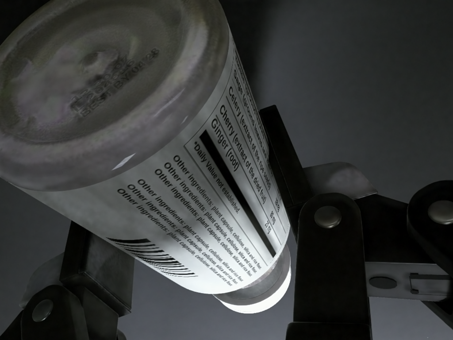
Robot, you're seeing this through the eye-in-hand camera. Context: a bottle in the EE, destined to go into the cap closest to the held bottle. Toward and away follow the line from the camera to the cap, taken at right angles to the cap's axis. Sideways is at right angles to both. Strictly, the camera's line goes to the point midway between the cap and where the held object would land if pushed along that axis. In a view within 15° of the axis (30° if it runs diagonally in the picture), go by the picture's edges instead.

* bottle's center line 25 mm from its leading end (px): [219, 221]
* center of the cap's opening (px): [244, 260]
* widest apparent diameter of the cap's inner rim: 78 px
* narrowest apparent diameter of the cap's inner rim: 69 px
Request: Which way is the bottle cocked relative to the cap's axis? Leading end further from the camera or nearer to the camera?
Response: further
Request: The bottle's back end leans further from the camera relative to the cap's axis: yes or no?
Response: no
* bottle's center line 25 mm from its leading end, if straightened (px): [221, 208]
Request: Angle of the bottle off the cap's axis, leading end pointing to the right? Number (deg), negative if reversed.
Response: +5
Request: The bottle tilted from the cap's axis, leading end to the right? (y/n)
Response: yes
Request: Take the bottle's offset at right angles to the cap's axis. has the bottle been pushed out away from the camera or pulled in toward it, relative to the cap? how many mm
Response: pulled in toward the camera, 5.1 mm
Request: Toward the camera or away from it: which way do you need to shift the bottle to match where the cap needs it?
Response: Away
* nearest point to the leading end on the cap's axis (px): [232, 235]
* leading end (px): [238, 244]
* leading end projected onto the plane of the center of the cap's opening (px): [249, 269]
